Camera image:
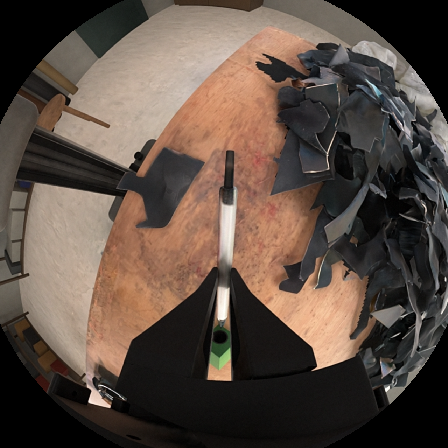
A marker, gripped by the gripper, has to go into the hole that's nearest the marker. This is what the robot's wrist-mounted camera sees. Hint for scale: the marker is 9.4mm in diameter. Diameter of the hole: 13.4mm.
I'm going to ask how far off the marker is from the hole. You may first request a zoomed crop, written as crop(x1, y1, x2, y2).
crop(170, 260, 270, 360)
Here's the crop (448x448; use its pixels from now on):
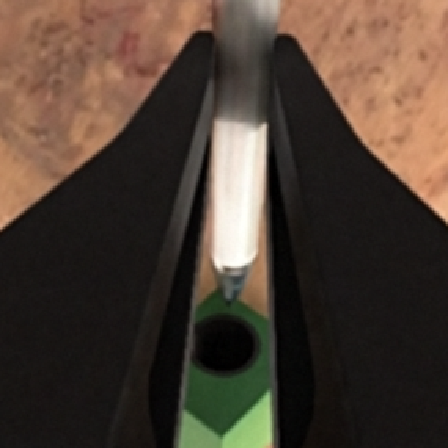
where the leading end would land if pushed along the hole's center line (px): (228, 315)
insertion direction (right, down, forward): [-0.03, 0.89, 0.45]
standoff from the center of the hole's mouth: 4.4 mm
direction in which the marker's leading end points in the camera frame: [-0.04, 0.90, 0.44]
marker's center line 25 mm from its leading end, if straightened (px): (232, 248)
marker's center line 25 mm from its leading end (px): (232, 247)
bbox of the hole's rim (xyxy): [191, 318, 255, 371]
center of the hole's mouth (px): (223, 344)
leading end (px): (229, 307)

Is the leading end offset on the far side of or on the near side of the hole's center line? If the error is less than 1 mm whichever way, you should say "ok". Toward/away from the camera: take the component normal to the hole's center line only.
far side

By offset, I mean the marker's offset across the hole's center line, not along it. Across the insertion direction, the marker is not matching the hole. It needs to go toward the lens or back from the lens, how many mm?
Toward the lens, 7.5 mm.
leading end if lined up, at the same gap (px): (223, 336)
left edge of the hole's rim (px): (191, 343)
